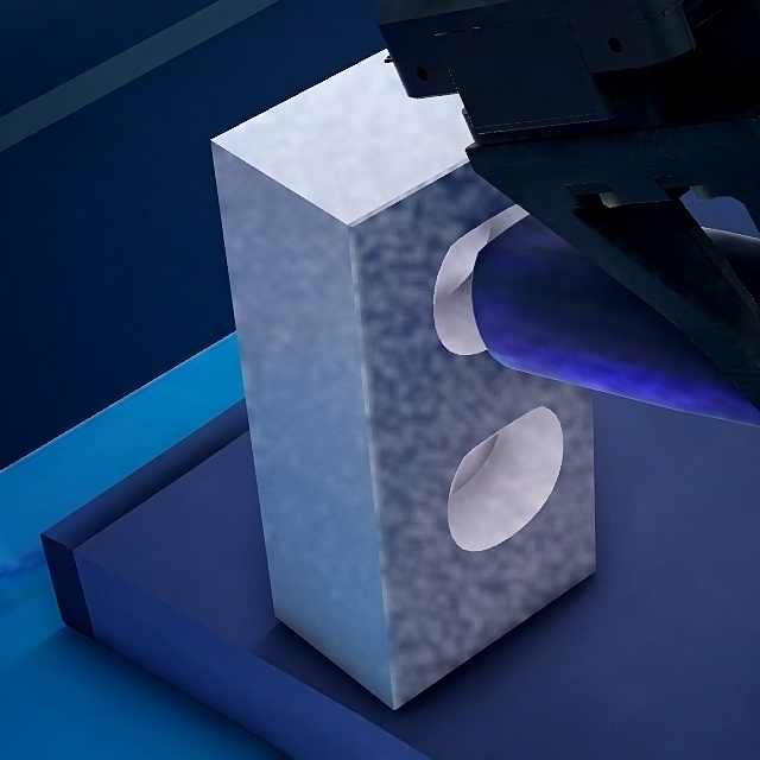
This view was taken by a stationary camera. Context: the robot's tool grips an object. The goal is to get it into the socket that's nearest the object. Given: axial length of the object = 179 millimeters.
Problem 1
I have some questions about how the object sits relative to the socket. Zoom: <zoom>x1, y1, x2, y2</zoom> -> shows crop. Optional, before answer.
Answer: <zoom>390, 100, 720, 430</zoom>
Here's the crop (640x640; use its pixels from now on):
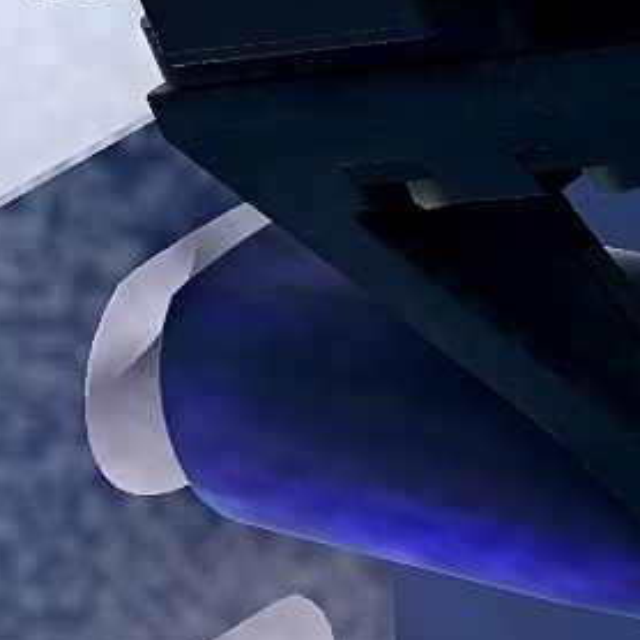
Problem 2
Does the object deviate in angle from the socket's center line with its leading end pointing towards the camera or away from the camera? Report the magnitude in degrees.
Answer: 9.6 degrees away
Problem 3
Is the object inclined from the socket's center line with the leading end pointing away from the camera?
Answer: yes
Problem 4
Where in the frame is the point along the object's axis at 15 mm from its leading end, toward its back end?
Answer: (377, 379)
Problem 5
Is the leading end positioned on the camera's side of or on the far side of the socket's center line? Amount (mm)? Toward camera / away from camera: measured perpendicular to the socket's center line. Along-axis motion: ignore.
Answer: 2.3 mm to the far side
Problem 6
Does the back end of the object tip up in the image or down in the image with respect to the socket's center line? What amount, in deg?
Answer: 13.5 degrees up
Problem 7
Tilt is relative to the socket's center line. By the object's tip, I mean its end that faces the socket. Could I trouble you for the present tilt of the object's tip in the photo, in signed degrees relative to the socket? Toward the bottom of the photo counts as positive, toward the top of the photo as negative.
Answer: +13.5°
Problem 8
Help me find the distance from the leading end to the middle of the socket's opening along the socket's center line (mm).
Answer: 6.2
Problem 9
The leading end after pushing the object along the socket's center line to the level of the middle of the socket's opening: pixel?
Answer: (229, 332)
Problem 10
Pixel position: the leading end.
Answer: (270, 357)
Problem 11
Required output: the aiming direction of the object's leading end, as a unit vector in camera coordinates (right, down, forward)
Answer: [-0.66, -0.18, 0.73]
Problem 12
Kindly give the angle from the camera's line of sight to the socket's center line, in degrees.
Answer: 53.2
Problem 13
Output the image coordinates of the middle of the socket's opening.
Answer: (207, 341)
